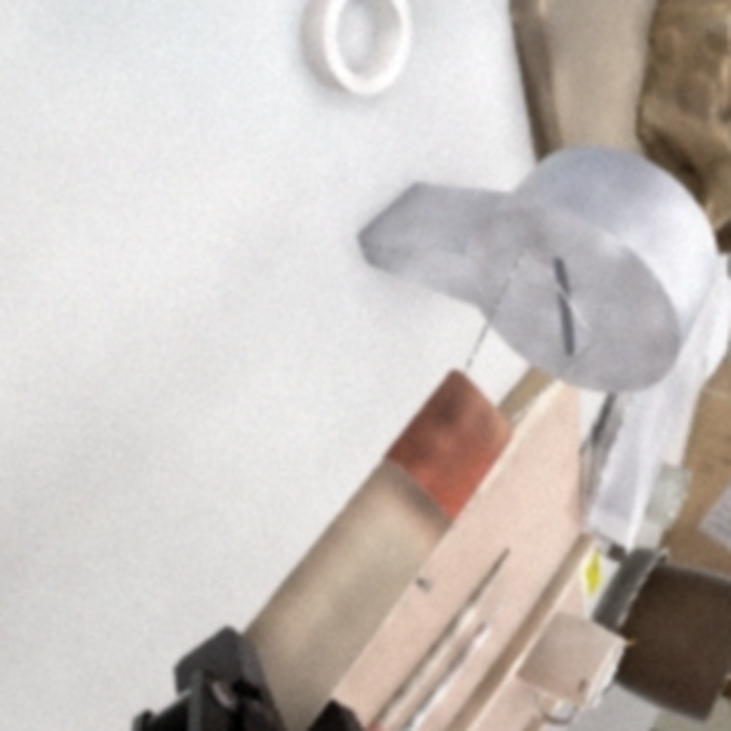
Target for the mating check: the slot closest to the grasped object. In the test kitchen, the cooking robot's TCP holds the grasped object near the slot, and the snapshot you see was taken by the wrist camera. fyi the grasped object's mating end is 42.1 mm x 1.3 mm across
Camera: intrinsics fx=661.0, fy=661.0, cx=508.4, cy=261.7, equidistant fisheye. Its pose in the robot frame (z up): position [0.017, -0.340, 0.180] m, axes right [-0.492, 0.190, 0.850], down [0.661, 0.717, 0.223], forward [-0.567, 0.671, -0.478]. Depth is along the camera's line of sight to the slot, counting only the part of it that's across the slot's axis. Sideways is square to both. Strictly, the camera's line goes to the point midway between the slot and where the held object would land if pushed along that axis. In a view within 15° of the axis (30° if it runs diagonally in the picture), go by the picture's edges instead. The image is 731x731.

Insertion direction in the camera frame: [0.51, -0.60, 0.62]

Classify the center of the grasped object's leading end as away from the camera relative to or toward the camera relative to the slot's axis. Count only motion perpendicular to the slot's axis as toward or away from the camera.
Toward

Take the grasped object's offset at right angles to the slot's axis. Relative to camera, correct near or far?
Far
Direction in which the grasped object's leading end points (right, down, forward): [0.50, -0.61, 0.62]
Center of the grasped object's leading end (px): (564, 292)

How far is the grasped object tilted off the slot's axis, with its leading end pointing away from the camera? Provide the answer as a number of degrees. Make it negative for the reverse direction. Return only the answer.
-0.5
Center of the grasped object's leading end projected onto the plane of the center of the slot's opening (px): (569, 284)
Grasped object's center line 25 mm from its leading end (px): (525, 346)
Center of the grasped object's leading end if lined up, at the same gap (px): (560, 317)

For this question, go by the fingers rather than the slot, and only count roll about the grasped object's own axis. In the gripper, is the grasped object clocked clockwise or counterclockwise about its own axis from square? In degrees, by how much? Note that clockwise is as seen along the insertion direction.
7.2 deg counterclockwise
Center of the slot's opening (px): (565, 310)

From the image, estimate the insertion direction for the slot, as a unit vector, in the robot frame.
[-1.00, 0.09, 0.00]

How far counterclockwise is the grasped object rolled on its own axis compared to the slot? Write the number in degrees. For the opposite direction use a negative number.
29.1

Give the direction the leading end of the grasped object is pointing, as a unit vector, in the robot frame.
[-1.00, 0.07, 0.00]
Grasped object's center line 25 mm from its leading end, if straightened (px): (525, 345)
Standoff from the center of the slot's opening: 3.8 mm
